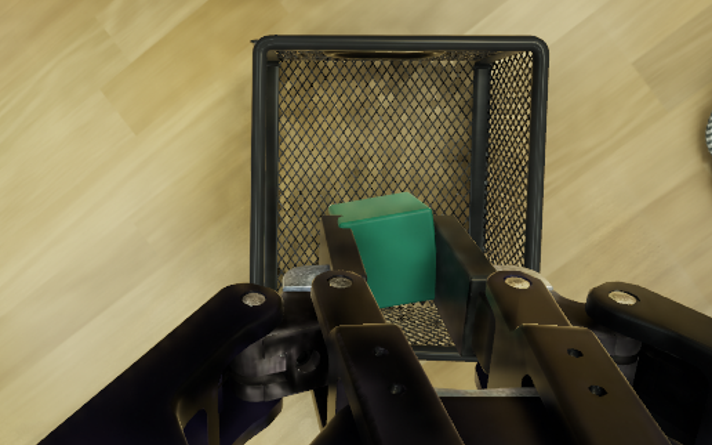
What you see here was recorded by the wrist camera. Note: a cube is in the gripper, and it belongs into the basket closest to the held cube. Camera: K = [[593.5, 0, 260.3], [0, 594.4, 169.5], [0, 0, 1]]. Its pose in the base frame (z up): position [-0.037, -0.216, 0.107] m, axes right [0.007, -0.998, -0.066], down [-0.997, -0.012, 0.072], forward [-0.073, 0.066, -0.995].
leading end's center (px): (373, 237)
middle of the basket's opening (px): (394, 200)
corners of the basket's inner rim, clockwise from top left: (263, 48), (536, 47), (524, 351), (261, 343)
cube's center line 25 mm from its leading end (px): (390, 262)
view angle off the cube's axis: 19°
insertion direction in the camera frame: [0.07, -0.07, 1.00]
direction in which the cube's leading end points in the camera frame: [0.01, -0.16, 0.99]
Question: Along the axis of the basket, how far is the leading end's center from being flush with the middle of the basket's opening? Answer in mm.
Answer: Unclear when looking along the axis: probably 12 to 34 mm. A look from the side would settle it.
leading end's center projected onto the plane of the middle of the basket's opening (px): (366, 226)
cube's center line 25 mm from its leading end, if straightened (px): (385, 254)
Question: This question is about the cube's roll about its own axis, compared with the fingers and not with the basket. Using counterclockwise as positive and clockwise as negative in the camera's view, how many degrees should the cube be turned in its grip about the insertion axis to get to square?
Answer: -9°
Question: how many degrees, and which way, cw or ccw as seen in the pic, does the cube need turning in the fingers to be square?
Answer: 9° cw
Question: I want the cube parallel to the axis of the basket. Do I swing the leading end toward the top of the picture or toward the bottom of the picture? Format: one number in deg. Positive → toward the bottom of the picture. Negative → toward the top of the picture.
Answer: 5
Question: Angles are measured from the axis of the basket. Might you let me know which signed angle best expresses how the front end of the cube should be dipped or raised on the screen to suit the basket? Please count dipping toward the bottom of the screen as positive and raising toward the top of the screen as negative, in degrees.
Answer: +5°
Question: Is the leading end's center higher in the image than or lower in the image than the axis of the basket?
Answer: lower
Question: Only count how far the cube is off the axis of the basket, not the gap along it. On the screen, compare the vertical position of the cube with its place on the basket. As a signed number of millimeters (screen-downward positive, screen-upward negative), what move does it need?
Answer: -9 mm
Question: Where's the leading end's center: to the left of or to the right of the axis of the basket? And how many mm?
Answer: left, 10 mm
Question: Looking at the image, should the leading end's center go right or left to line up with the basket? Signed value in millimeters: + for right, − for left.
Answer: 10
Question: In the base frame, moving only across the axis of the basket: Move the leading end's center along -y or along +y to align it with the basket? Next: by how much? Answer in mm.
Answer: -y, 10 mm
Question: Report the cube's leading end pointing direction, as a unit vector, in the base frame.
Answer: [0.09, 0.06, -0.99]
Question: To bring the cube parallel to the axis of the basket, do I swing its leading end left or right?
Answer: right
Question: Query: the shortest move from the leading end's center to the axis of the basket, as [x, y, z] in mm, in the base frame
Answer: [9.1, -9.5, 0.0]
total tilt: 6°
